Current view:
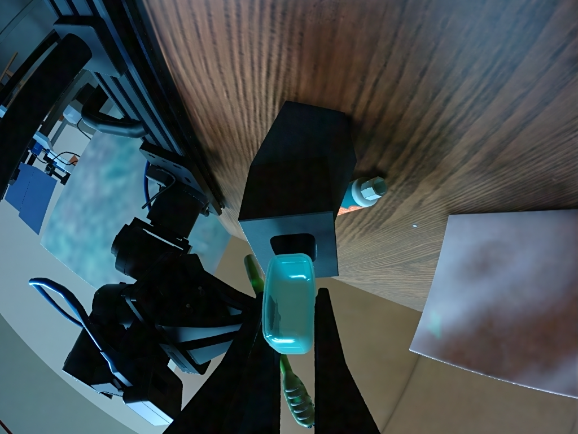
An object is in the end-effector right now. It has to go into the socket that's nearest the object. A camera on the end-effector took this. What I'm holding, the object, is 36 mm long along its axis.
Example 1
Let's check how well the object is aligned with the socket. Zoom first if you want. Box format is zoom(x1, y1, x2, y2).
zoom(190, 220, 380, 410)
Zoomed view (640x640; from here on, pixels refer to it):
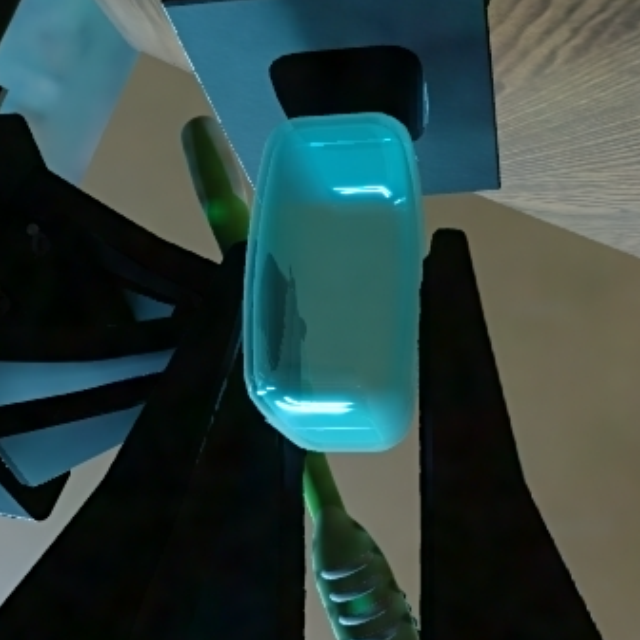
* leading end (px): (349, 154)
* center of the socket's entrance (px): (353, 102)
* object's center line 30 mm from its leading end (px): (338, 383)
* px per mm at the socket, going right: 7.5
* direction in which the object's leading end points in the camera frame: [0.05, -0.72, 0.69]
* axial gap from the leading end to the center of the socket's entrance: 10.5 mm
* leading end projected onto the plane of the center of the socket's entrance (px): (351, 86)
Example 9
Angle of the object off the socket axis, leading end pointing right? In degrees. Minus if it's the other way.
+1
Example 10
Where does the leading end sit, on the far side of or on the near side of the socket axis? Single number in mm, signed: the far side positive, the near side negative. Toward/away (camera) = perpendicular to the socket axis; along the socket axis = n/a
-3.7
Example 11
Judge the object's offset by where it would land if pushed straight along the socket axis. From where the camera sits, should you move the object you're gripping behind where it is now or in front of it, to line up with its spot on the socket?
Behind
